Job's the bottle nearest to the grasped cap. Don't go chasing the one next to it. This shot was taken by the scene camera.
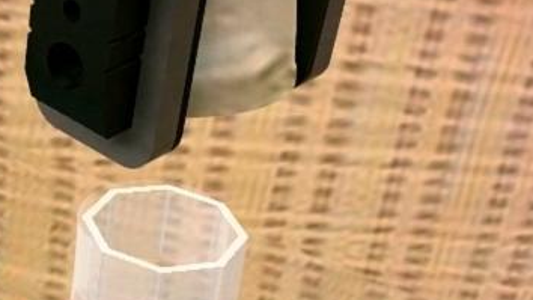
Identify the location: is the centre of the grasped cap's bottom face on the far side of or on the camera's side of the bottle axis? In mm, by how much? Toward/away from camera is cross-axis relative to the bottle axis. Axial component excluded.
2 mm to the far side

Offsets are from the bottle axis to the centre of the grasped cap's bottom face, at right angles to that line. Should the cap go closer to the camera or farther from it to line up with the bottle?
Closer

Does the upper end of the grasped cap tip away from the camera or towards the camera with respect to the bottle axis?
Away

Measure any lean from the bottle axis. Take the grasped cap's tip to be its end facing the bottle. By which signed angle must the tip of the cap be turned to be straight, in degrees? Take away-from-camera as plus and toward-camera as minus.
+5.3°

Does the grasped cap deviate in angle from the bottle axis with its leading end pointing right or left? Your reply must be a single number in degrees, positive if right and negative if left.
7.2

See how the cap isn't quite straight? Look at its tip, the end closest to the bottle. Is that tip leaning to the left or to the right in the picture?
Right
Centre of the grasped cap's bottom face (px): (188, 77)
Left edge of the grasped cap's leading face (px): (83, 75)
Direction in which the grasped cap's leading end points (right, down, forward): [0.00, 0.87, 0.49]
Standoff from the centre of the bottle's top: 25 mm
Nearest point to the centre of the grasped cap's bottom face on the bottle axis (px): (185, 84)
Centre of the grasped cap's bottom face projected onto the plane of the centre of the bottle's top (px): (168, 219)
